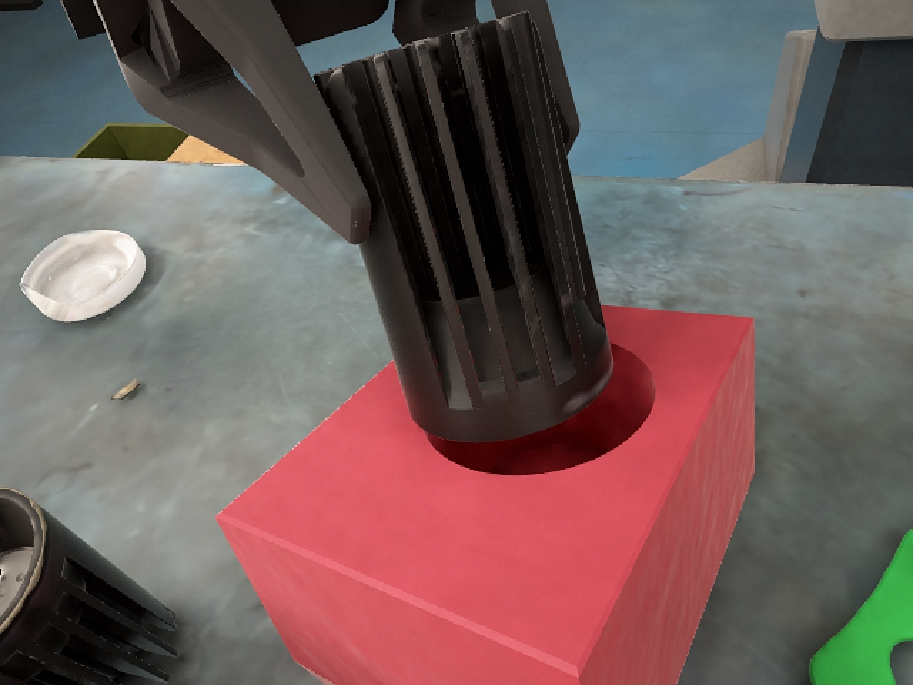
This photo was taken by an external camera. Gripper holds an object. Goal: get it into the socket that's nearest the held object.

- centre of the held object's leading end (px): (508, 379)
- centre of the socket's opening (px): (535, 395)
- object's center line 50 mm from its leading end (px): (454, 173)
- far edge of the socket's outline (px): (521, 339)
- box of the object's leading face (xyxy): [408, 329, 613, 443]
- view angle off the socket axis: 55 degrees
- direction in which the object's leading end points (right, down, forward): [0.26, 0.87, 0.43]
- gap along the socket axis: 1.7 mm
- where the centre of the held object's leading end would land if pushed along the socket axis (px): (509, 385)
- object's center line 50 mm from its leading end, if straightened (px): (462, 174)
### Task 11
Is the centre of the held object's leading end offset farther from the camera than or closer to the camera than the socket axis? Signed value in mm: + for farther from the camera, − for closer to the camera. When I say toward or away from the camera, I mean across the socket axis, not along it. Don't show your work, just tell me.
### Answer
6.4
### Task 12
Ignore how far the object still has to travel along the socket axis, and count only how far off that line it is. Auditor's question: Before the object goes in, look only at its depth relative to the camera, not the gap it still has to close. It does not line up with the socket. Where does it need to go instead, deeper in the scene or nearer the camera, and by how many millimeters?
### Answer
Nearer the camera, 6.4 mm
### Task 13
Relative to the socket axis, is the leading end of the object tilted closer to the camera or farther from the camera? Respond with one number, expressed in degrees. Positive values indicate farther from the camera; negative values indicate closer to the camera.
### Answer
-3
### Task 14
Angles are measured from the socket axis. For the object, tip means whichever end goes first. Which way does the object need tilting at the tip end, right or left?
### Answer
Left
